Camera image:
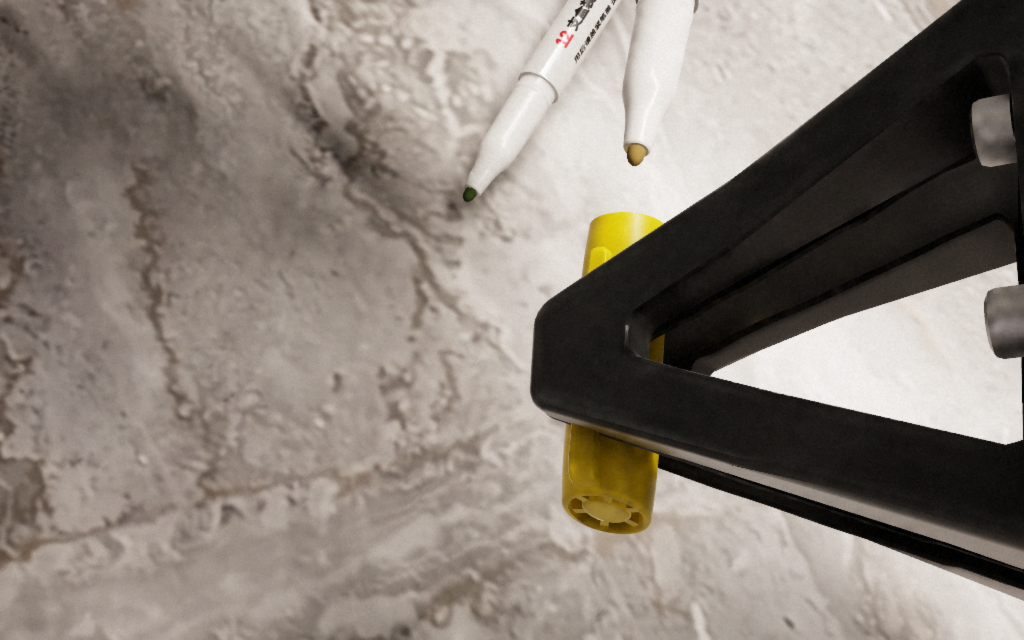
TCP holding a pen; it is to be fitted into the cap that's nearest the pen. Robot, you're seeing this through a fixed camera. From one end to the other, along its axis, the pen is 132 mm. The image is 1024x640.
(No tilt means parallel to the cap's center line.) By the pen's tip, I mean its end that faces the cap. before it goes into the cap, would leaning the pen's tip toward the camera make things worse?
yes
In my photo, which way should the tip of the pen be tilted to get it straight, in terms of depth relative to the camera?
Away from the camera
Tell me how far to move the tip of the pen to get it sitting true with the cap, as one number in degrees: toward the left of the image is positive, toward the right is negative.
-6°
